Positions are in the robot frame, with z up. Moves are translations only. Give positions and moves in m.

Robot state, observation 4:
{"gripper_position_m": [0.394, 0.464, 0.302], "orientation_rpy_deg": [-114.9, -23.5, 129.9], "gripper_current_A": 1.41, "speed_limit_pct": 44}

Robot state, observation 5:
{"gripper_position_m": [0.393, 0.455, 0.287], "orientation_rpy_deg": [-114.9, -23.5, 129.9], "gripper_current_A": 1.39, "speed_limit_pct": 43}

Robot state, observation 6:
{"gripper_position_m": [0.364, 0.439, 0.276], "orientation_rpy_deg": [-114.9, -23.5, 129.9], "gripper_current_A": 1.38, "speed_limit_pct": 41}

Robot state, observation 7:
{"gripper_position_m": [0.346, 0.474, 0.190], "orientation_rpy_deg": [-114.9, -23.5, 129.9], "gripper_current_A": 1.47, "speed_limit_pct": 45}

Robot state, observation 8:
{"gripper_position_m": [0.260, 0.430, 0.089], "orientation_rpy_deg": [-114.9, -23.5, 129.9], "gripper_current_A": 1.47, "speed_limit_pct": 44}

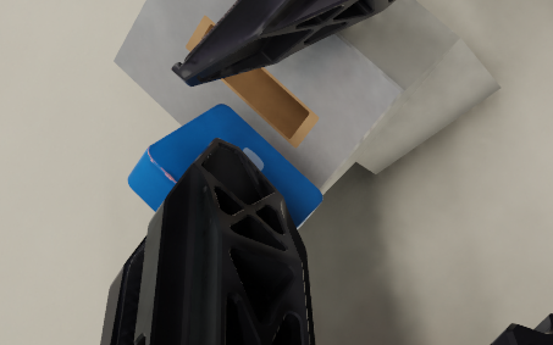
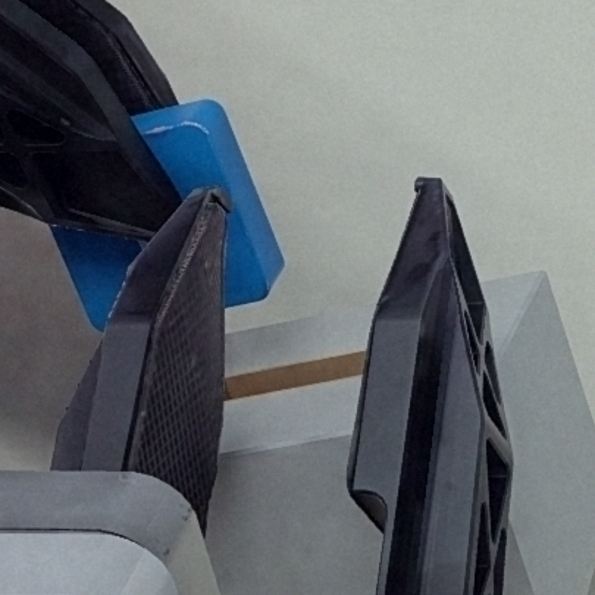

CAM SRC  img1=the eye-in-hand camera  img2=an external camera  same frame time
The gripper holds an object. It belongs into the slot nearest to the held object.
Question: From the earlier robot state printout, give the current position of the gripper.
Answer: [0.260, 0.430, 0.089]
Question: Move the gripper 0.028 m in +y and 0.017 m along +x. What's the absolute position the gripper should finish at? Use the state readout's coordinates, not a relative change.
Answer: [0.277, 0.458, 0.089]
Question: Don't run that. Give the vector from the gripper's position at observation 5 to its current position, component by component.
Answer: [-0.133, -0.025, -0.198]
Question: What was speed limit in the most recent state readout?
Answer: 44%
